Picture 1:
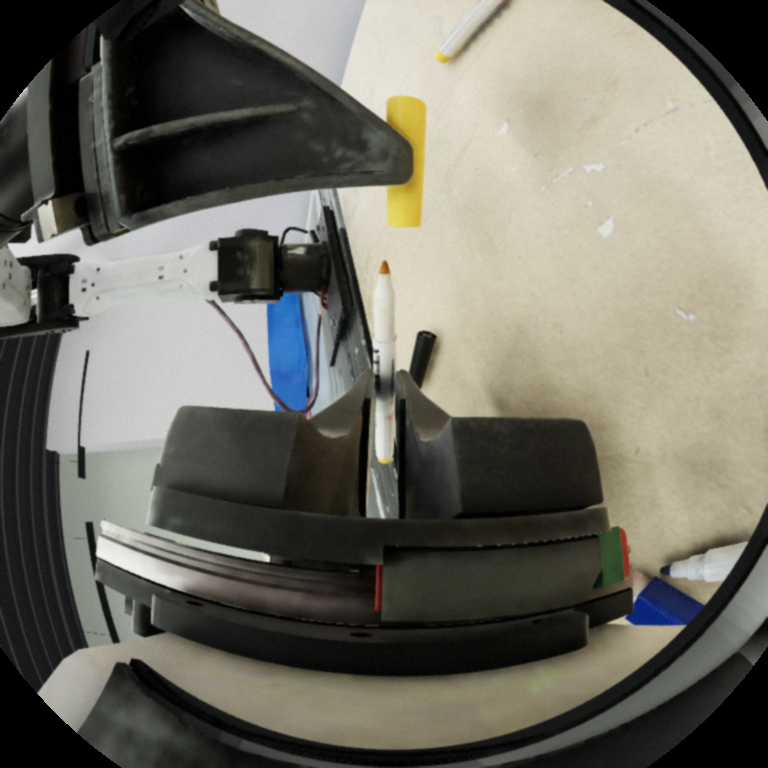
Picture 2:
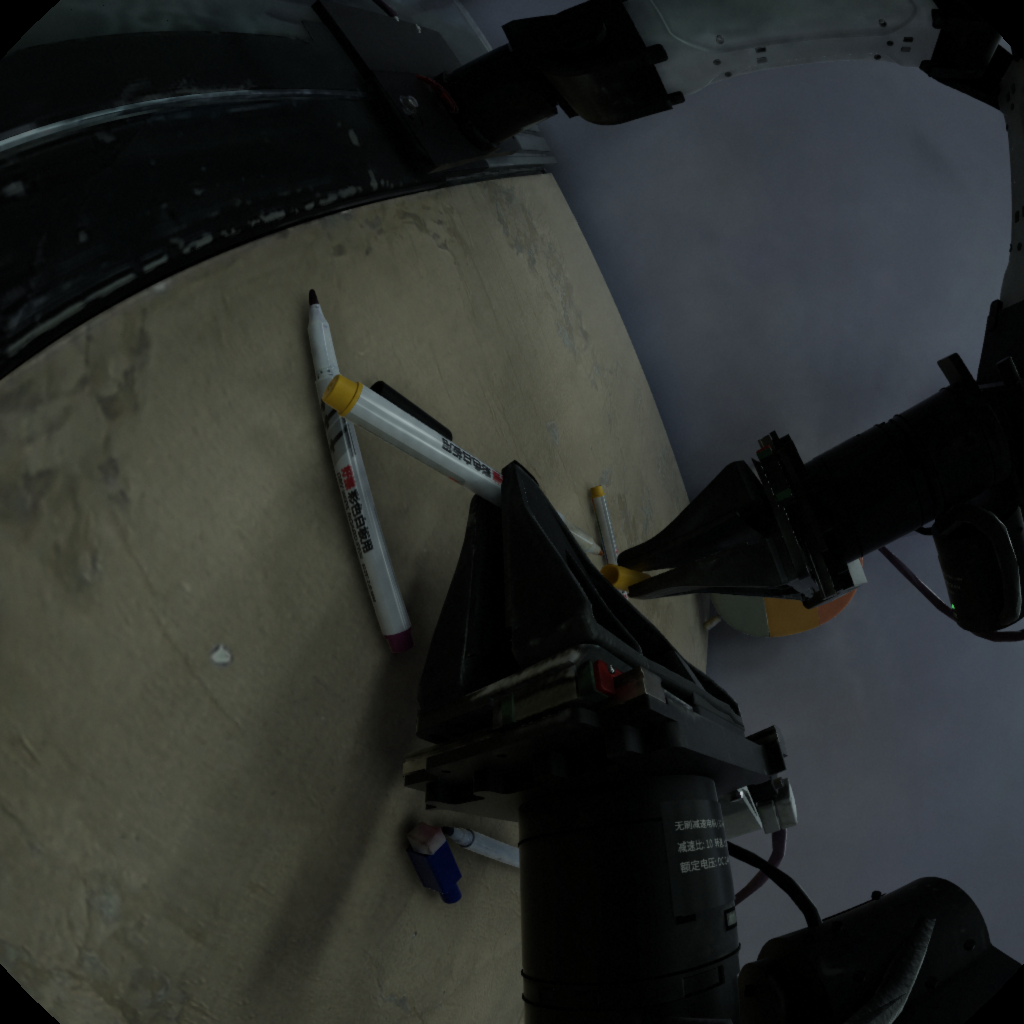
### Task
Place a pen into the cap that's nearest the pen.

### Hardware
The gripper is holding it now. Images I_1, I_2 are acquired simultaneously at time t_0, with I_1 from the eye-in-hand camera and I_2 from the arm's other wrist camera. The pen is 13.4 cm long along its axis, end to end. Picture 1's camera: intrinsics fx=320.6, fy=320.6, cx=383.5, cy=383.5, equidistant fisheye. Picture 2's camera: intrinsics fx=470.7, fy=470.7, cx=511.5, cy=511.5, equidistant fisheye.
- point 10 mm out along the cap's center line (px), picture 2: (598, 572)
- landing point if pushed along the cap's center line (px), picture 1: (384, 222)
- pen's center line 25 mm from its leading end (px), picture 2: (568, 533)
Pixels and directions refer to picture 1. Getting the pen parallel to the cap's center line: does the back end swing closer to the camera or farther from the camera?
closer
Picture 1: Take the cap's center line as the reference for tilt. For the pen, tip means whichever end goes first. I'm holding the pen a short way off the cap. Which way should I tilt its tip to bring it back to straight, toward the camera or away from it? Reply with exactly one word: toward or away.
away
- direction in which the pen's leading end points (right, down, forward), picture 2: [0.67, 0.40, 0.62]
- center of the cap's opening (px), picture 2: (609, 575)
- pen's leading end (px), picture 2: (602, 554)
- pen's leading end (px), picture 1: (384, 260)
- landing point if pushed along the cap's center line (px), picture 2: (615, 558)
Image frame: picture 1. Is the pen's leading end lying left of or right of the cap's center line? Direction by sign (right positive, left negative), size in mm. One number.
-6
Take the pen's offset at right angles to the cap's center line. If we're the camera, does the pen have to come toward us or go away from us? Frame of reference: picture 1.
toward us
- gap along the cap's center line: 13 mm
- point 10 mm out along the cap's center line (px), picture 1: (403, 254)
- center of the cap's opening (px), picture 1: (404, 225)
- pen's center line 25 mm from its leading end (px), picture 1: (384, 318)
